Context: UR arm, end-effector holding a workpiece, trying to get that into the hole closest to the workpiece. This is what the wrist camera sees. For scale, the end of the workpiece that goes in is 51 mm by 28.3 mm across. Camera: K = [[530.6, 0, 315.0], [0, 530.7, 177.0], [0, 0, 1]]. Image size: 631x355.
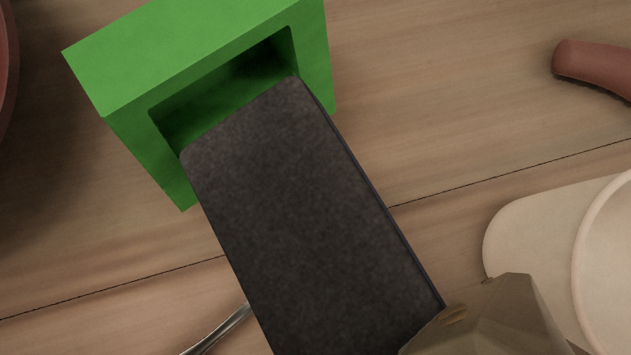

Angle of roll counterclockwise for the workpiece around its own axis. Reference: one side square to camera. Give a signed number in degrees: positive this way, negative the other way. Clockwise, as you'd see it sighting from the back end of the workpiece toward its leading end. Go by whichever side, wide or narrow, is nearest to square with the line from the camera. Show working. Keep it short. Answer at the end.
Across its leading end, its midline runs from [196, 156] to [304, 85]
Square to the camera, that would run from [191, 153] to [306, 90]
So it's rolled about 11° counterclockwise
=> +11
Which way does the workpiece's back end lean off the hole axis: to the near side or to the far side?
far side
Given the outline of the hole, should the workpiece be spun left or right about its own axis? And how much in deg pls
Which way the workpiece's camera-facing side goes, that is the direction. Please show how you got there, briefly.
Across its leading end, its midline runs from [196, 156] to [304, 85]
Matched to the hole, that would run from [189, 150] to [307, 92]
So it's rolled about 16° left
=> 16° right
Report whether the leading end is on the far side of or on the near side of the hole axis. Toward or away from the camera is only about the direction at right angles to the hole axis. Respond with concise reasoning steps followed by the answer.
Leading end at [249, 121], hole at [231, 95]
Gap along the axis ≈ 5.7 mm
Pushed straight in, it lands at [241, 111]
Its miss has a component of 18.5 px to the far side
Scale that way ≈ 1.67 px/mm
Offset = 18.5 / 1.67 = 11.1 mm
=> far side
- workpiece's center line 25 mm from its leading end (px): [280, 178]
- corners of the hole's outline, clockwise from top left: [145, 111], [289, 23], [301, 82], [178, 159]
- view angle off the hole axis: 53°
